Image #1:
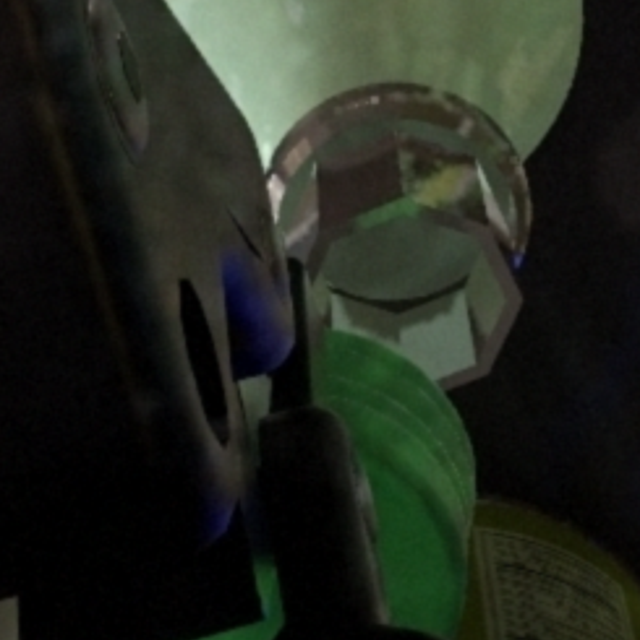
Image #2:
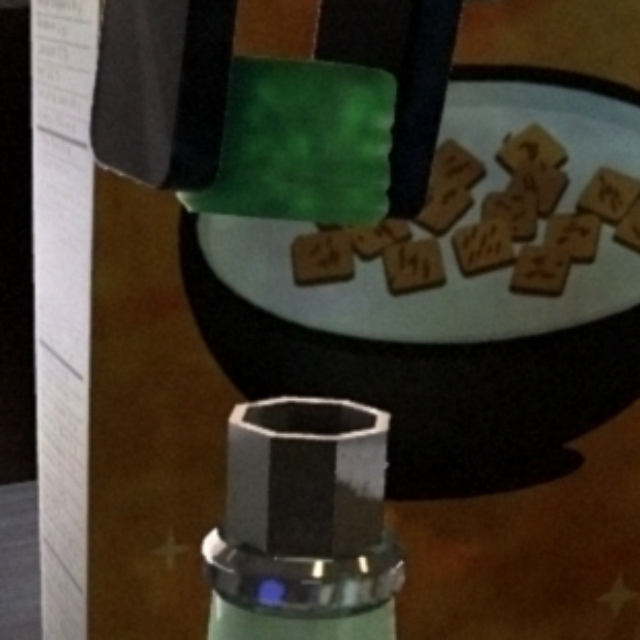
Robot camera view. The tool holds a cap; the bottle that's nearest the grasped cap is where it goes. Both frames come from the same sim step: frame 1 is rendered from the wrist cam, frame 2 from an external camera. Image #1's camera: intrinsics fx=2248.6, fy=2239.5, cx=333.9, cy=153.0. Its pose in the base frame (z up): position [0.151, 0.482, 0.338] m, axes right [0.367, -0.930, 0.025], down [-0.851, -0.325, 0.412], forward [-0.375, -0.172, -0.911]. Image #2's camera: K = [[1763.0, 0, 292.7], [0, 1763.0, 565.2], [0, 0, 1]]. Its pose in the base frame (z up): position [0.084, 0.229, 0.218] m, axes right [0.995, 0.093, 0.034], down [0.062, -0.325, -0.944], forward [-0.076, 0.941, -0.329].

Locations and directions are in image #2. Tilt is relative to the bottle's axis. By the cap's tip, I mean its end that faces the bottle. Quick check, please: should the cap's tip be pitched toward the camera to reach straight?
No
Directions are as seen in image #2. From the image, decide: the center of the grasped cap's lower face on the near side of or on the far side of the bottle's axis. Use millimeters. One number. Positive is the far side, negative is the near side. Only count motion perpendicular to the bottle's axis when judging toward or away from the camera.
+7.7
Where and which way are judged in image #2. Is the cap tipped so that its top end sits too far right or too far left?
right
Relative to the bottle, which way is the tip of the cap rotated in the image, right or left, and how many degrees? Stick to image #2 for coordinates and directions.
Left, 2 degrees
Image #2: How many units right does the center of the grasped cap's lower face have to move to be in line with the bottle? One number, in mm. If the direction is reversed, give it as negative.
+4.4
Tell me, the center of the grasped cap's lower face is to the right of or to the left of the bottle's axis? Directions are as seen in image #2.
left
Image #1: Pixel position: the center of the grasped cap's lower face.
(310, 465)
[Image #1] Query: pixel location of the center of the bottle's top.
(404, 303)
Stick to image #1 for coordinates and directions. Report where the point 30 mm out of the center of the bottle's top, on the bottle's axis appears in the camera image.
(426, 491)
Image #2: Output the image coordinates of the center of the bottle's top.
(310, 417)
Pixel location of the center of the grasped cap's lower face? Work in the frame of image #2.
(281, 218)
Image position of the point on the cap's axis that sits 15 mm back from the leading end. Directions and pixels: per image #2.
(290, 92)
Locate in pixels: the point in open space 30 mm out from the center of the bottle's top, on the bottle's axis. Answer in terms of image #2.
(319, 168)
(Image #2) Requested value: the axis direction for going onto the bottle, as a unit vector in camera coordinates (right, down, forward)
[-0.03, 0.94, 0.33]
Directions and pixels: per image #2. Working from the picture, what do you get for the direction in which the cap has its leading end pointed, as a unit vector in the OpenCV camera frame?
[-0.08, 0.97, 0.21]
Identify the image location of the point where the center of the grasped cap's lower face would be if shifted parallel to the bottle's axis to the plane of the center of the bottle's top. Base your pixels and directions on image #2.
(275, 401)
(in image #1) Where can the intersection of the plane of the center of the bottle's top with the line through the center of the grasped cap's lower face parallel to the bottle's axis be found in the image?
(306, 325)
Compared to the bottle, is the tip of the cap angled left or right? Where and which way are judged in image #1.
Right.
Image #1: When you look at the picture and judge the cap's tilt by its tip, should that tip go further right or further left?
The tip should go further left.
